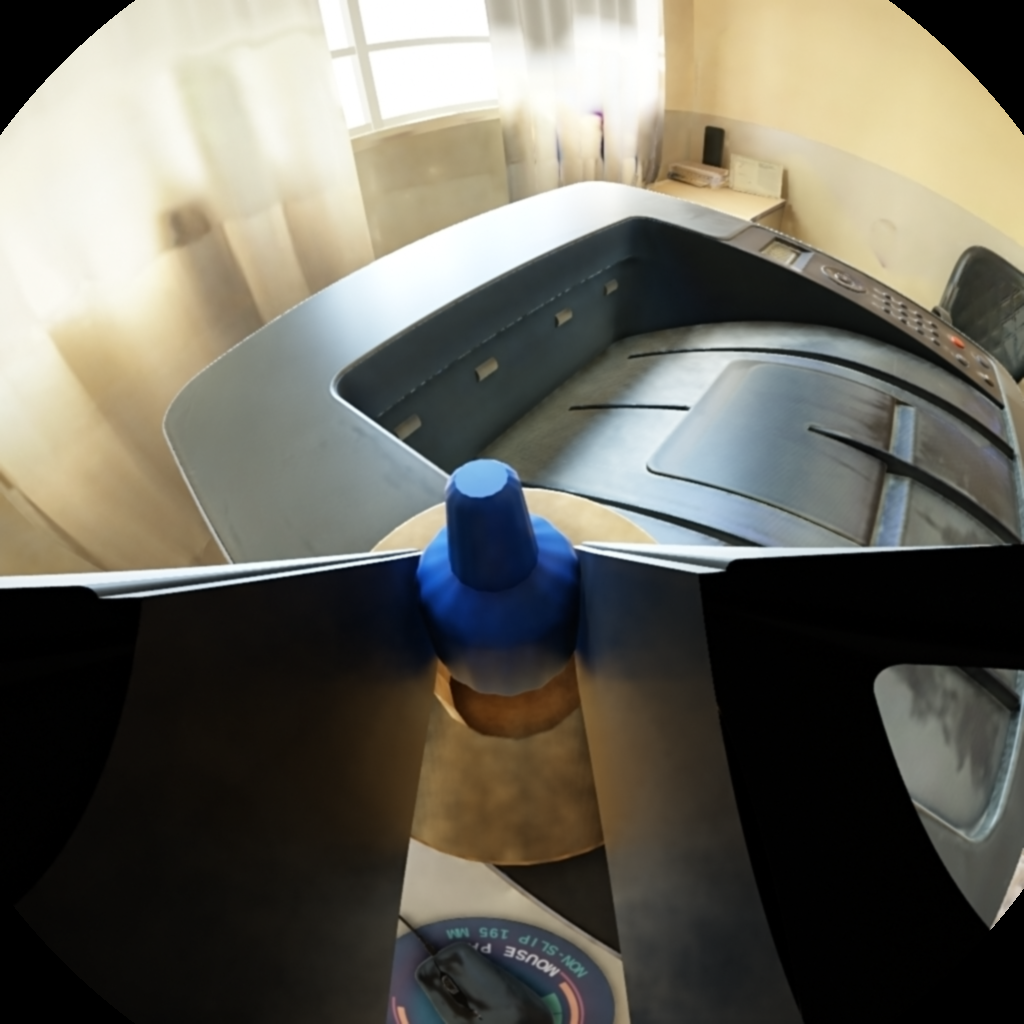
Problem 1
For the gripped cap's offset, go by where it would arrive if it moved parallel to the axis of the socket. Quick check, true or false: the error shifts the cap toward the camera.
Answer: False

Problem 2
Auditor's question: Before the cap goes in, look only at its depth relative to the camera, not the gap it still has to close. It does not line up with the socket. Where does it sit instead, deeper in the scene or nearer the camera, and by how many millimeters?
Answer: Deeper in the scene, 2 mm

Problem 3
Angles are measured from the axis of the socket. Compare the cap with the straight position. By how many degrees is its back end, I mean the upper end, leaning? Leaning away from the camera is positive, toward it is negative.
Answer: +5.4°

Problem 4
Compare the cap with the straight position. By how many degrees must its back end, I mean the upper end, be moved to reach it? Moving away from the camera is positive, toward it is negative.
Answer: -5.4°

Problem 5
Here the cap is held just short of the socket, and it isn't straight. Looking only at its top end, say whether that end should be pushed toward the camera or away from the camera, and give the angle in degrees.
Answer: Toward the camera, 5.4°

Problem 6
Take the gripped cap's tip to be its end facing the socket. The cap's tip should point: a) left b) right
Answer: b

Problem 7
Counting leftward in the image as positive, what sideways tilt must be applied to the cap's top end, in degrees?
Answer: 1.9°
